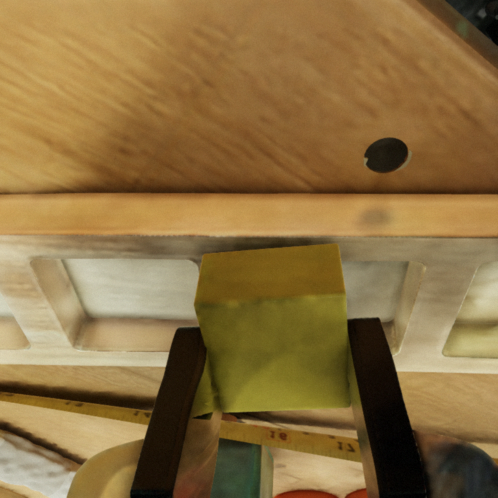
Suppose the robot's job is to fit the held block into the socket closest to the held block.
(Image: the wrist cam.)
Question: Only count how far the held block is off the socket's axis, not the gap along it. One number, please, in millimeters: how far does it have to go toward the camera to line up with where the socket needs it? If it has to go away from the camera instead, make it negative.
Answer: -12.0 mm
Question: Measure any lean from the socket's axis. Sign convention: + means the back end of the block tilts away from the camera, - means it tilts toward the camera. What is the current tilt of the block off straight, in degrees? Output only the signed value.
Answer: -10
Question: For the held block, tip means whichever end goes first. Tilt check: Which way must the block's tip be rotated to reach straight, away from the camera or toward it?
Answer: The tip must be rotated 10° toward the camera.
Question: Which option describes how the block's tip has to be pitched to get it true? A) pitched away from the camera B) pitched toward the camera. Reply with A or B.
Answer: B
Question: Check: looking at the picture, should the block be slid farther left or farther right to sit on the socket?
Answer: Farther right
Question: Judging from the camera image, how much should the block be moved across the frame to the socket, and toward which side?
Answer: 12.0 mm toward the right
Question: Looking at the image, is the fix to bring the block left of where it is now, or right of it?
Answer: The fix is to bring it right.
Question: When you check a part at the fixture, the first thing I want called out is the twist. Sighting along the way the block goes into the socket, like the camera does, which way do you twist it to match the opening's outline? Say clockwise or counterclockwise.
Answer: clockwise
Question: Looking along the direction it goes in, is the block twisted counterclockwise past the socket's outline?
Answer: Yes.
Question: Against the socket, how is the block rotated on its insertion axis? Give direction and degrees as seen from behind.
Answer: Anticlockwise 6°
